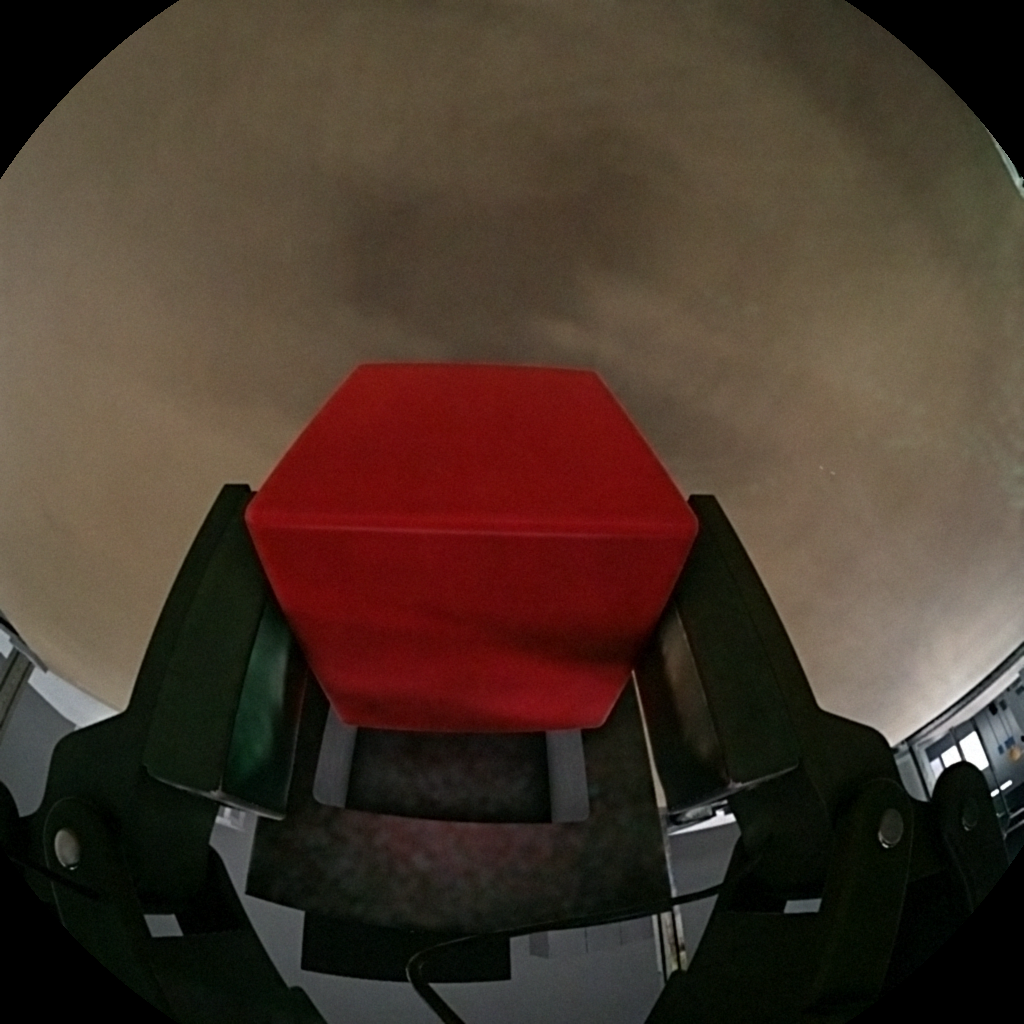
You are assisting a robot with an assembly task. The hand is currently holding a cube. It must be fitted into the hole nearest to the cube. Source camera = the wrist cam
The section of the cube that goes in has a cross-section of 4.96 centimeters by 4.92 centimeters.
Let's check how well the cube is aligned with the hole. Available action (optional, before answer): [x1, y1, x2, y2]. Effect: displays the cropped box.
[110, 270, 710, 870]
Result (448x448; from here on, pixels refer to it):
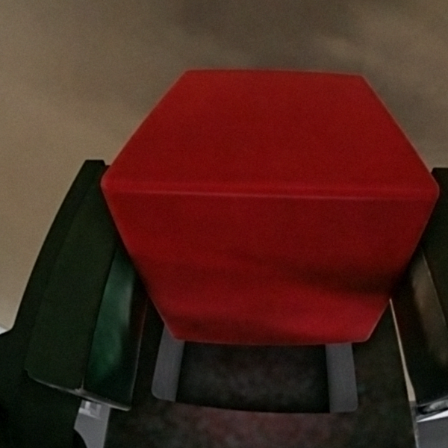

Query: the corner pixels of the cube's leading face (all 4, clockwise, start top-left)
(201, 210), (340, 212), (368, 343), (172, 342)

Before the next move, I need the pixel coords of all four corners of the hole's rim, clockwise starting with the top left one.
(186, 239), (340, 254), (358, 410), (149, 396)

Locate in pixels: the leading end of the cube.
(270, 269)

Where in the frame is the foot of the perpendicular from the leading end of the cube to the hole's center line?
(259, 312)

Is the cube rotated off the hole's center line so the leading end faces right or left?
right

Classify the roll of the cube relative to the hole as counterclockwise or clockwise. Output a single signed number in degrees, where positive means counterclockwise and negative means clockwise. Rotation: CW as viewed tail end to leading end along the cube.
+2

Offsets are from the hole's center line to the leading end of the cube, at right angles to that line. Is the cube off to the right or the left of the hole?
It's off to the right.

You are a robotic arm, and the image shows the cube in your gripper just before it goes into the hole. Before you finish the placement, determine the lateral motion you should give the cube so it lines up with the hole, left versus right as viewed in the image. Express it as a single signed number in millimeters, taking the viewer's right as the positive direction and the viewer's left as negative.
-1.3 mm

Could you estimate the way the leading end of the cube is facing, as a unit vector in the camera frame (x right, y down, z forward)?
[-0.07, 0.80, 0.60]

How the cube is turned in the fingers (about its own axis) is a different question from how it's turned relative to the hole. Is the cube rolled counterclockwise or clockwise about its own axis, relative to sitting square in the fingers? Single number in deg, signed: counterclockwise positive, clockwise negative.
-1

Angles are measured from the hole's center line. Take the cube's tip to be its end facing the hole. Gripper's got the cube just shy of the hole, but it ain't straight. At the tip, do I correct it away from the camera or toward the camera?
Away

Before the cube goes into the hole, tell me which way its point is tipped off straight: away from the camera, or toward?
Toward

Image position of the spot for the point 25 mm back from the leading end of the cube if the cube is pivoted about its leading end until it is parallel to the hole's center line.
(279, 208)

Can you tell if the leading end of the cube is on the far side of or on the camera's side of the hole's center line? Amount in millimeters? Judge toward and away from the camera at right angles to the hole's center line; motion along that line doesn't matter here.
14.5 mm to the far side

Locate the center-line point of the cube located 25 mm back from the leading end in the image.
(270, 204)

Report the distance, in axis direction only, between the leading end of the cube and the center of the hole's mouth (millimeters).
4.9

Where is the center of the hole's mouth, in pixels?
(258, 320)

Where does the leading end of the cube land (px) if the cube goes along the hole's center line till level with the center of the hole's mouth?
(268, 278)
